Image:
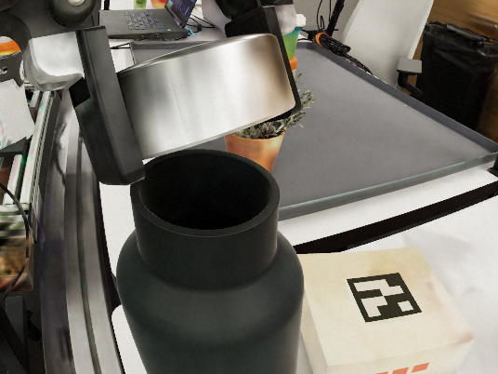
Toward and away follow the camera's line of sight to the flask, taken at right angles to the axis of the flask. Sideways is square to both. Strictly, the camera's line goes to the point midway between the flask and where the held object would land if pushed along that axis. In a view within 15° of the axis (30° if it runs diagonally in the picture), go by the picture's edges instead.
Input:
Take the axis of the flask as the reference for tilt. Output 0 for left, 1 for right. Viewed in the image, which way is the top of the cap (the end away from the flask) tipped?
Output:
0

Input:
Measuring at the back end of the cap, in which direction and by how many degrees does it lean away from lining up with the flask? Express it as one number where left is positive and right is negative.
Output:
+19°

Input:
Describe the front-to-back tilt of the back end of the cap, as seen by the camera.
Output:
Leaning away from the camera

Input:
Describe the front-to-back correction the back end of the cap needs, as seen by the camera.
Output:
Leaning toward the camera
